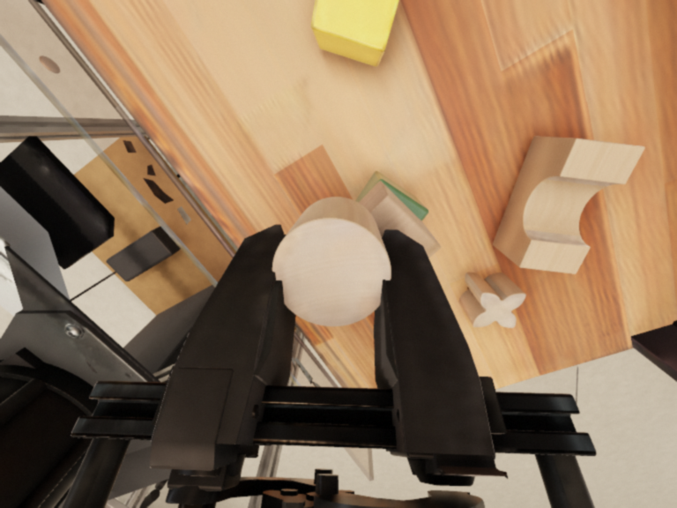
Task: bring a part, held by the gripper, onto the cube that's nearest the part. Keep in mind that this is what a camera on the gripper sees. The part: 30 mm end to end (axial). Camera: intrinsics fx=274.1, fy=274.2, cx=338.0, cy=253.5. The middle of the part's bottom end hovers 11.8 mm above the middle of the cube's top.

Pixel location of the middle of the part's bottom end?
(336, 238)
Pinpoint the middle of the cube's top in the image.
(387, 248)
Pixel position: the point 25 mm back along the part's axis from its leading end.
(332, 268)
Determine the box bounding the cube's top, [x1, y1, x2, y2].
[333, 194, 442, 294]
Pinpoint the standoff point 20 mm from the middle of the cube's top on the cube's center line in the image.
(395, 273)
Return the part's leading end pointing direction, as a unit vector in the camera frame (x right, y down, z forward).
[0.04, -0.35, 0.94]
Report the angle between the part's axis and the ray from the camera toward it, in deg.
17°
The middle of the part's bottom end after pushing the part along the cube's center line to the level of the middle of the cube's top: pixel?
(338, 226)
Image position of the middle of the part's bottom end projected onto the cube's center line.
(391, 262)
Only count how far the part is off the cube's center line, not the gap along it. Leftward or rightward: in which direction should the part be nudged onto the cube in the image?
Rightward
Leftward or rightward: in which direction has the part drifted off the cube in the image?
Leftward
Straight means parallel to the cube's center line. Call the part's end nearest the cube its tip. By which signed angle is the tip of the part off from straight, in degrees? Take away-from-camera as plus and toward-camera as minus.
+4°
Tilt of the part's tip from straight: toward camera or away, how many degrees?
Away, 4°
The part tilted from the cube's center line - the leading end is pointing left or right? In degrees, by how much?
left, 1°
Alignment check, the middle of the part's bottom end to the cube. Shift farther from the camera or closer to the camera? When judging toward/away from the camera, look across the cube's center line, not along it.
farther
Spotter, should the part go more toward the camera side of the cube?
No
